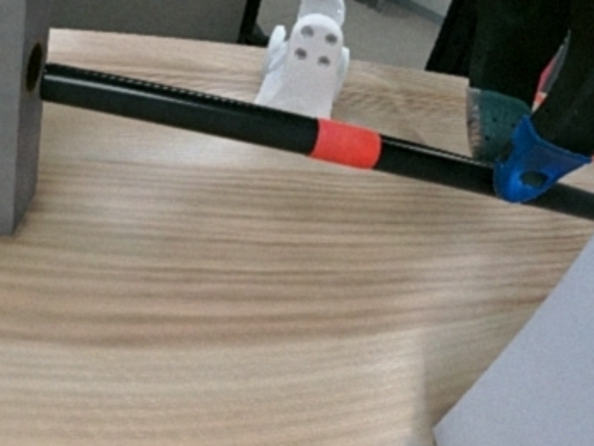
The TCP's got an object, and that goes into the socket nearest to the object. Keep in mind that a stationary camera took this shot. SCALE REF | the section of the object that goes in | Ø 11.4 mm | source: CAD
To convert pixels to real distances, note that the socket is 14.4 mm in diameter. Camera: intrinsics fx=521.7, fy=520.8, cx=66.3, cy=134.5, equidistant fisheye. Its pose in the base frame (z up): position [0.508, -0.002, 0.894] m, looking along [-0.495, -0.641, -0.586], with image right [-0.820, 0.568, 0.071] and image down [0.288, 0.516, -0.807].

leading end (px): (42, 80)
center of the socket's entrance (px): (34, 67)
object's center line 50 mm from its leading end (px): (215, 116)
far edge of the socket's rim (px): (40, 69)
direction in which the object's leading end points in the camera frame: [-0.98, -0.20, 0.08]
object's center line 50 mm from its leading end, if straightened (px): (217, 117)
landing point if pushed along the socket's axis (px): (33, 79)
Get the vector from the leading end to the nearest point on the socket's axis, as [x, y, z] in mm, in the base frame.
[0.1, 0.1, 3.8]
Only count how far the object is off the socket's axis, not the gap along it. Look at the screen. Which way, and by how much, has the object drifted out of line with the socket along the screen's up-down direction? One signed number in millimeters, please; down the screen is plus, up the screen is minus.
+3 mm
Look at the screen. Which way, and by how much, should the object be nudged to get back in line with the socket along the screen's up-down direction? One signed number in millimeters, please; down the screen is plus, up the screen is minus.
-3 mm
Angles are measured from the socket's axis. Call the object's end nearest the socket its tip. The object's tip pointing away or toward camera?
toward
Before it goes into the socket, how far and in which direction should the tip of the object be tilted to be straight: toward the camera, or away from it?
5° away from the camera
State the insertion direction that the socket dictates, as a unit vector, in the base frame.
[0.64, -0.76, 0.00]
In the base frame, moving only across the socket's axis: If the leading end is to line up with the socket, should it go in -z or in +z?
+z
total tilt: 5°
